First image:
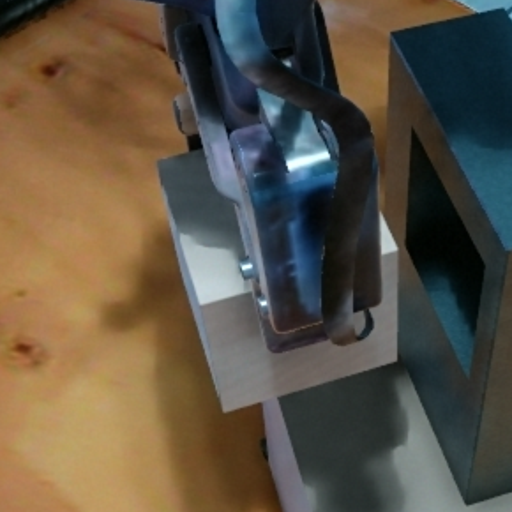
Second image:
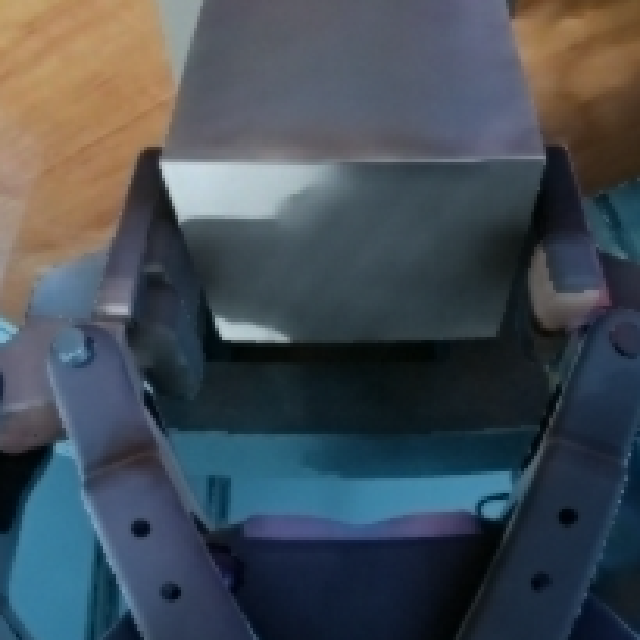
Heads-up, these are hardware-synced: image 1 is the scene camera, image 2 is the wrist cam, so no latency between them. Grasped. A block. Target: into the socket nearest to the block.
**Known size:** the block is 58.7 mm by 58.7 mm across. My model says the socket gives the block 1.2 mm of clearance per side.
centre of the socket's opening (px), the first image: x=440, y=254
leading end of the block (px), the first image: x=367, y=239
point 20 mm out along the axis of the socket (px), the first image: x=382, y=269
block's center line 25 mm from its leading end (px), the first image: x=292, y=260
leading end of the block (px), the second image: x=357, y=232
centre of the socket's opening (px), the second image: x=326, y=259
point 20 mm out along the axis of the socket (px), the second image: x=322, y=216
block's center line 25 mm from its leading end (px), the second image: x=355, y=163
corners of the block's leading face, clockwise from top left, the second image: x=246, y=141, x=468, y=139, x=496, y=337, x=221, y=341
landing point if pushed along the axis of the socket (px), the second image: x=359, y=279
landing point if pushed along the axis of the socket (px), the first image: x=432, y=222
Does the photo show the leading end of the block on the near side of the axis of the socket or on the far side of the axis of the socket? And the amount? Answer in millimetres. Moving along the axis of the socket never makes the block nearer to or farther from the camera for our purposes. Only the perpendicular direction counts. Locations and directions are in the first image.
0.1 mm to the far side
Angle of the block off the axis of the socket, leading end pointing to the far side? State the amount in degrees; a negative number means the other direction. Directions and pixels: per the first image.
-1
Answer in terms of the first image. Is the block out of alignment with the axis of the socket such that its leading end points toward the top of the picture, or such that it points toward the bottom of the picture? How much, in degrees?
1° up
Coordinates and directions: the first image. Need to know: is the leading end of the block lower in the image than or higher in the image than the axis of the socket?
higher
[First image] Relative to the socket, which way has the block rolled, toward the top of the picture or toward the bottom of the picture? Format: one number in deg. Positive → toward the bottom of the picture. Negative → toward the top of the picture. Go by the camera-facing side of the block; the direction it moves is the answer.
0
